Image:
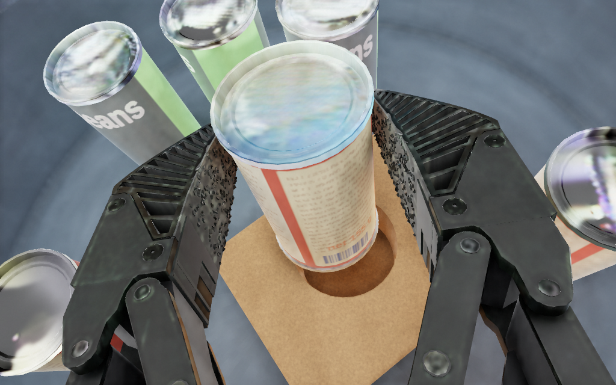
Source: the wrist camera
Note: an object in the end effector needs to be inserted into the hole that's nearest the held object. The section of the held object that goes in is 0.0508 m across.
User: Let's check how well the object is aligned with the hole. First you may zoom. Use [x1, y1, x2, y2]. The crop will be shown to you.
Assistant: [110, 20, 470, 380]
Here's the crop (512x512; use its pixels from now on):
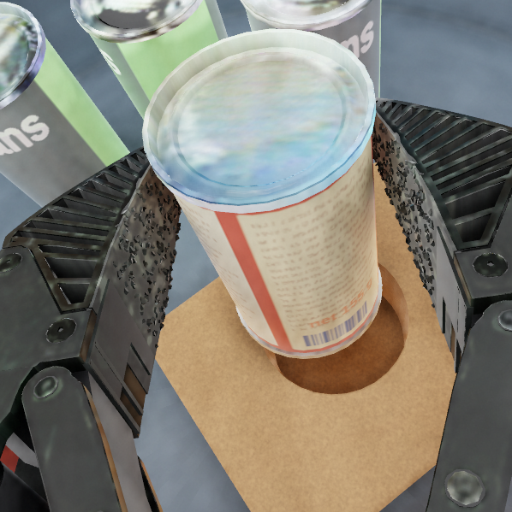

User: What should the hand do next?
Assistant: Swing the object's back end 8 degrees nearer to the camera, pivoting on its bottom. Shift the object 5.3 mm to the right and 10.6 mm nearer to the camera. Then push it straight in.

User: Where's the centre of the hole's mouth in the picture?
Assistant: (332, 317)

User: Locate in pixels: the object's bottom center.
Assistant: (307, 288)

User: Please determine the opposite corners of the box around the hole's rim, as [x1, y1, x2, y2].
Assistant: [258, 248, 408, 394]

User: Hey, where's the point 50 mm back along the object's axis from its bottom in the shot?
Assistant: (283, 206)

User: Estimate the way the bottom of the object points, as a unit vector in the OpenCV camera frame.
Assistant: [0.17, 0.51, 0.84]

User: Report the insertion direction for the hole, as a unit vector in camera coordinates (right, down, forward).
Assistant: [0.15, 0.39, 0.91]

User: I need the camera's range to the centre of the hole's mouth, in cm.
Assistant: 19.8 cm

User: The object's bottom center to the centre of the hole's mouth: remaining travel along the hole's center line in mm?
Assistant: 6.0 mm

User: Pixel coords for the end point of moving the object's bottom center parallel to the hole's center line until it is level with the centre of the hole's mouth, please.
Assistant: (309, 294)
